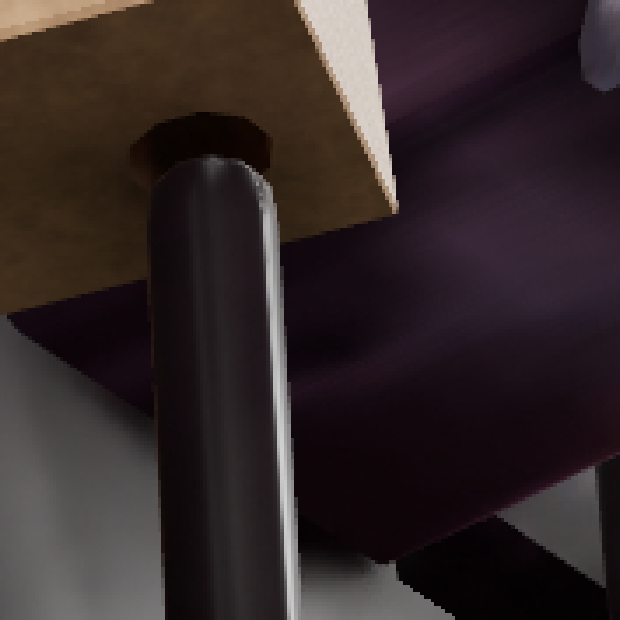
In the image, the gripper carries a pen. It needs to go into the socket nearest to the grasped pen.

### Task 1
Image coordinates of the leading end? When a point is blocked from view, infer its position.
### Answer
[209, 186]
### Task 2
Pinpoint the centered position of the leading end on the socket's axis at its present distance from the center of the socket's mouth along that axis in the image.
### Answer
[203, 183]
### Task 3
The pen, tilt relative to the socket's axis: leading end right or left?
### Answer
right
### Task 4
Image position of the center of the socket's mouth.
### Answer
[199, 157]
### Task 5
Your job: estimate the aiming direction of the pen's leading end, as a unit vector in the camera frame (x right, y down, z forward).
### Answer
[-0.05, -0.80, 0.59]
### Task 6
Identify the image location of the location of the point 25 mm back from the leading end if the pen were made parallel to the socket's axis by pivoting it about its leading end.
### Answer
[252, 498]
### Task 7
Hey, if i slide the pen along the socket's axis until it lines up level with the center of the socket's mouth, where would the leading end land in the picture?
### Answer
[205, 160]
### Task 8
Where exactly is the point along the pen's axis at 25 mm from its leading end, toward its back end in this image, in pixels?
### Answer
[226, 498]
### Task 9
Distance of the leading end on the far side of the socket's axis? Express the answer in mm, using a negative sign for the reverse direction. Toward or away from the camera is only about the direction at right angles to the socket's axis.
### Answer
0
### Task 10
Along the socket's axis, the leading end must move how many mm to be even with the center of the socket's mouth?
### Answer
2 mm
